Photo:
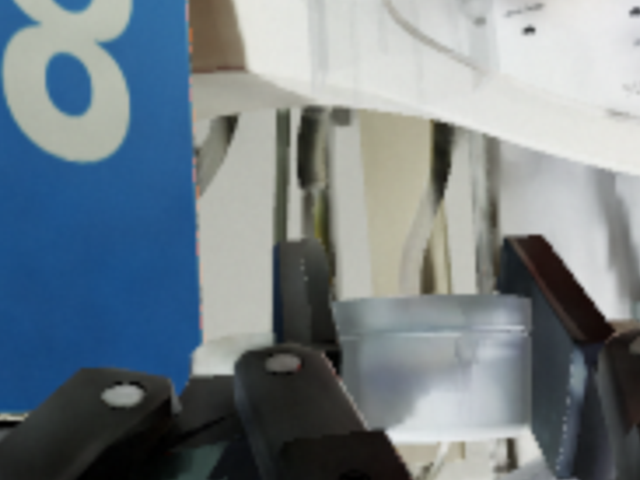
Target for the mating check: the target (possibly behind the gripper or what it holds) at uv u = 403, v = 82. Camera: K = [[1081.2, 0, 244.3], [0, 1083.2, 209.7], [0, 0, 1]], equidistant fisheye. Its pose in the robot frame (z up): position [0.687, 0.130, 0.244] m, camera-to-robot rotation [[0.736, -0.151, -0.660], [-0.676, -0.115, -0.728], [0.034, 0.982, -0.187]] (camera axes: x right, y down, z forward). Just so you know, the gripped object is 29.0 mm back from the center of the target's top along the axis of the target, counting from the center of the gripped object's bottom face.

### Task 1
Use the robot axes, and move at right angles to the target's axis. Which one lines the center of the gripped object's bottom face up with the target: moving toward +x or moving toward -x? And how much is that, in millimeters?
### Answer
+x, 7.1 mm

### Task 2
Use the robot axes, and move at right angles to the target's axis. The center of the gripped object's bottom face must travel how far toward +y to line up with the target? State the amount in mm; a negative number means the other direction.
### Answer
12.7

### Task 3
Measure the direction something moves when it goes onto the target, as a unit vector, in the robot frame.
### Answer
[0.00, 0.00, -1.00]

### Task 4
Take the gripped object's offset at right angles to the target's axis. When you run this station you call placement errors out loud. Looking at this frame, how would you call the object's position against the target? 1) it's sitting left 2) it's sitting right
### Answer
2

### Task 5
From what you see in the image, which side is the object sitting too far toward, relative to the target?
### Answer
The right

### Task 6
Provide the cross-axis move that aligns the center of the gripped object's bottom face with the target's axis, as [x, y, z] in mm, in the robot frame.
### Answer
[7.1, 12.7, 0.0]

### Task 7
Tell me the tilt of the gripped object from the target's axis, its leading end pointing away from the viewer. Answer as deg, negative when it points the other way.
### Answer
-1

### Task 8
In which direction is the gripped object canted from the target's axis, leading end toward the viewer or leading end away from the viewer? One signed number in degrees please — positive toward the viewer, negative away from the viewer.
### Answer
1

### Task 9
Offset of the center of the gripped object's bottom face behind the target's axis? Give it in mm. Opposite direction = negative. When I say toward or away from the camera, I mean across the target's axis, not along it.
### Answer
14.5

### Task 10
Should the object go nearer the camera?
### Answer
Yes

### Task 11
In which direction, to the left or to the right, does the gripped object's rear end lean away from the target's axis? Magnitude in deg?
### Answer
left, 2 degrees

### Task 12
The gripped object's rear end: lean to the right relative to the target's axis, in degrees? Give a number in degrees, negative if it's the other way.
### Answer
-2
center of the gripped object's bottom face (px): (424, 303)
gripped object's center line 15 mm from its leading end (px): (427, 406)
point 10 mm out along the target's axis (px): (408, 153)
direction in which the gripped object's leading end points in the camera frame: [-0.01, -0.99, 0.17]
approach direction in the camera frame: [-0.03, -0.98, 0.19]
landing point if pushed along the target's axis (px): (412, 110)
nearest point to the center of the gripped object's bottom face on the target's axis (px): (417, 293)
